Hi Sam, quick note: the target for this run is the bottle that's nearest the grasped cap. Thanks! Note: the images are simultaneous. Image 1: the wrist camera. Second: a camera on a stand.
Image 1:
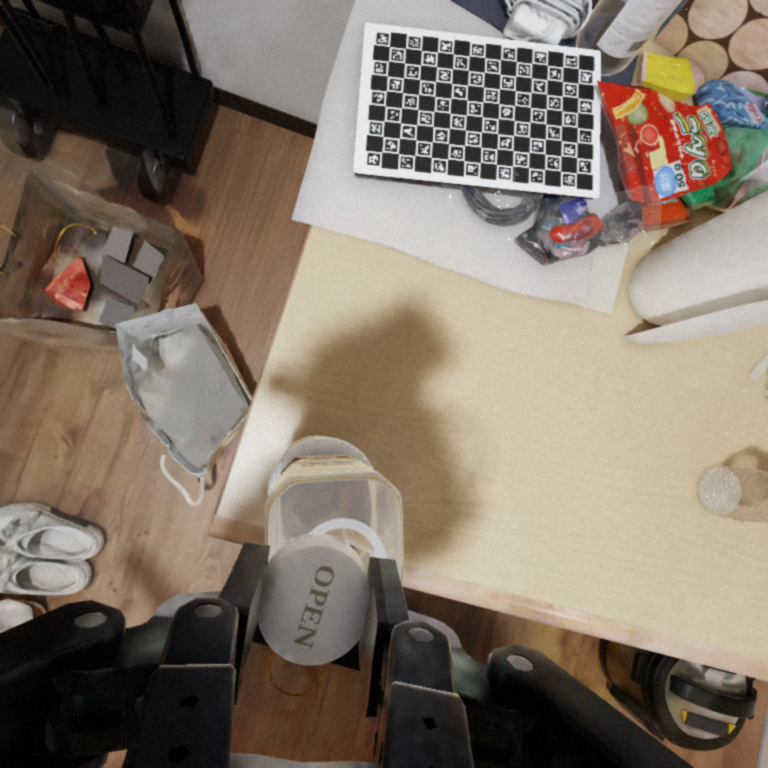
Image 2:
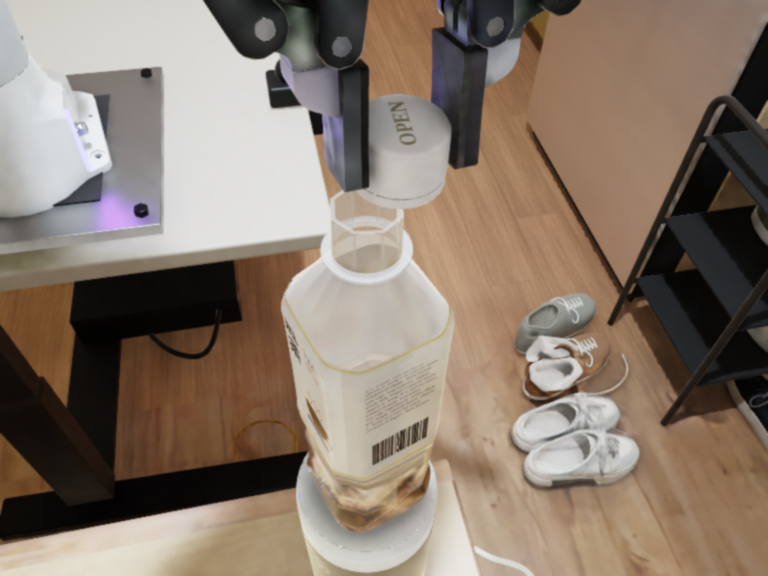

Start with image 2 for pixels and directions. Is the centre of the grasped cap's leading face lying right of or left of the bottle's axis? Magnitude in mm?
Right, 9.6 mm

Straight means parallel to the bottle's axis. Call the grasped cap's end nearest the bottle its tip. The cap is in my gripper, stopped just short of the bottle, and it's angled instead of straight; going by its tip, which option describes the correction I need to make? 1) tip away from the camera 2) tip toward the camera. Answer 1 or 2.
2

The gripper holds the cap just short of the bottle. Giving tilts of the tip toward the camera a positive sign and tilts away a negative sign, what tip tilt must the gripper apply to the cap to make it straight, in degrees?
+2°

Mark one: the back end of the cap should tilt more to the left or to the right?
left

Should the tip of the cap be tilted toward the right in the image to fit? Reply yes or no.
yes

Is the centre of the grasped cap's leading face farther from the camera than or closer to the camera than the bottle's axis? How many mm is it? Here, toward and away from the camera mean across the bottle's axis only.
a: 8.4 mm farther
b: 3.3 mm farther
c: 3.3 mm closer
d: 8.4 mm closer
b

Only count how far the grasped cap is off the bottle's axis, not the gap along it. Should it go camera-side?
Yes.

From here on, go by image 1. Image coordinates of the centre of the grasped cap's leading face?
(314, 586)

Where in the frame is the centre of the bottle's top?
(345, 580)

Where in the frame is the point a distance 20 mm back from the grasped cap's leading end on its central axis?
(314, 605)

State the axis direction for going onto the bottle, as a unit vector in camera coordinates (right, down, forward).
[-0.15, 0.09, 0.98]

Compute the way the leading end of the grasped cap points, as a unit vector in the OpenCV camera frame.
[-0.13, 0.15, 0.98]

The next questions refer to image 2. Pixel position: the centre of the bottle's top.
(366, 207)

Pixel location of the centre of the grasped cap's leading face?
(396, 174)

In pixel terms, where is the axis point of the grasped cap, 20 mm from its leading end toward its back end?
(402, 125)

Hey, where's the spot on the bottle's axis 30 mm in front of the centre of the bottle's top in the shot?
(366, 133)

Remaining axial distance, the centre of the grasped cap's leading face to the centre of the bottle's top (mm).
11.5 mm

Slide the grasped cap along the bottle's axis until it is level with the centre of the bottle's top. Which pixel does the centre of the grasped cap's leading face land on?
(395, 201)

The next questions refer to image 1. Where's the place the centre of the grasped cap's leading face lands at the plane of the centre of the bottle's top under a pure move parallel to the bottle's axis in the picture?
(314, 575)

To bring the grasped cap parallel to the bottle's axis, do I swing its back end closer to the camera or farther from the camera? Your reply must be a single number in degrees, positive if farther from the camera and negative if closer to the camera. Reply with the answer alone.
4
